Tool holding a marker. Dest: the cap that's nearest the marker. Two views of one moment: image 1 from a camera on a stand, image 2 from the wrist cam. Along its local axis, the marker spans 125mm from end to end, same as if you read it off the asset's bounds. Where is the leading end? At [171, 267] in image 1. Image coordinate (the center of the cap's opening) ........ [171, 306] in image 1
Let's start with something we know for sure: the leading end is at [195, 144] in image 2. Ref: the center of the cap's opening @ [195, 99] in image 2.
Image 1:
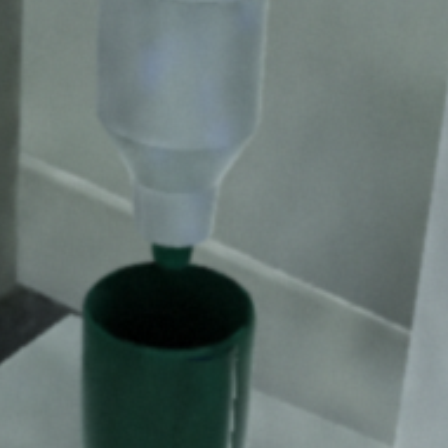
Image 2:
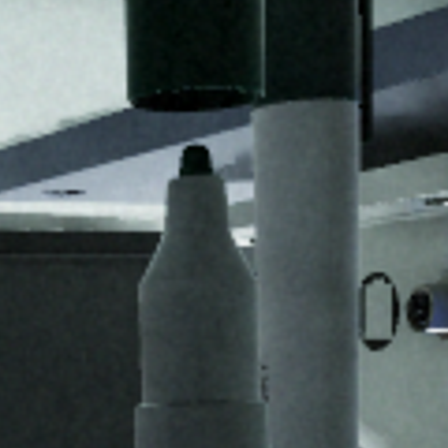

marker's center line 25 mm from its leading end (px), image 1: [184, 21]
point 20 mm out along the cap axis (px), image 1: [184, 126]
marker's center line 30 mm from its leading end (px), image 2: [202, 403]
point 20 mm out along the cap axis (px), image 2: [202, 277]
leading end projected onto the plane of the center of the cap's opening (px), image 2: [193, 100]
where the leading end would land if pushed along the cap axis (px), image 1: [168, 309]
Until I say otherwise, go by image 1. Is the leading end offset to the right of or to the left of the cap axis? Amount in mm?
left, 0.3 mm
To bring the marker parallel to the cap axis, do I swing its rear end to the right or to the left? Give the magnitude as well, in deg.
right, 1°
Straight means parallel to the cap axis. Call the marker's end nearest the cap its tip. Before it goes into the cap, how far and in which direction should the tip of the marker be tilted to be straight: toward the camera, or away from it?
4° away from the camera
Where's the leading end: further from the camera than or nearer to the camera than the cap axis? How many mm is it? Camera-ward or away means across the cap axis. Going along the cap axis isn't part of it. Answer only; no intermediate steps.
nearer, 0.5 mm
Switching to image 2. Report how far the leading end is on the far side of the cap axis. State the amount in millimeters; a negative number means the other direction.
0.5
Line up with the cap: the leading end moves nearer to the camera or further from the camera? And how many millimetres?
nearer, 0.5 mm
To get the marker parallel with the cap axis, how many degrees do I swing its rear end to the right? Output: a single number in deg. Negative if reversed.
1
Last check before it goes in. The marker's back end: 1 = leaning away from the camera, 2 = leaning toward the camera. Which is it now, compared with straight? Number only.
2
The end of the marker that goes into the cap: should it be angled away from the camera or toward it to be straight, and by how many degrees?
Toward the camera, 4°
